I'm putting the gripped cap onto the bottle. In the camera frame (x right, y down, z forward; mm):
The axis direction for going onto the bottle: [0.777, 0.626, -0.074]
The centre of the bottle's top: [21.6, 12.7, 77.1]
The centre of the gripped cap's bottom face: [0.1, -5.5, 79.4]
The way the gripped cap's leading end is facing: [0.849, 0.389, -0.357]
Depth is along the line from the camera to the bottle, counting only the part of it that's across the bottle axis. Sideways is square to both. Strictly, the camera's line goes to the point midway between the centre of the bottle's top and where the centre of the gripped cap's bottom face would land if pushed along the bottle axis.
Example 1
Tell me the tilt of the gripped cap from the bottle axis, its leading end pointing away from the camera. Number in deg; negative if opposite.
-16.6
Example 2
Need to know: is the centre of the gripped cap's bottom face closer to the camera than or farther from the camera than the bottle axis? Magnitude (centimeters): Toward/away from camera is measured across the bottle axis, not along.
0.03 cm farther
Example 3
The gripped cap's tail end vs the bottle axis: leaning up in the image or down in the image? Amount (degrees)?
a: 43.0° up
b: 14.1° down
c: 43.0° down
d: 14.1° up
b
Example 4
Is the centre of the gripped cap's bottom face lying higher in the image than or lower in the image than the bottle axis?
higher
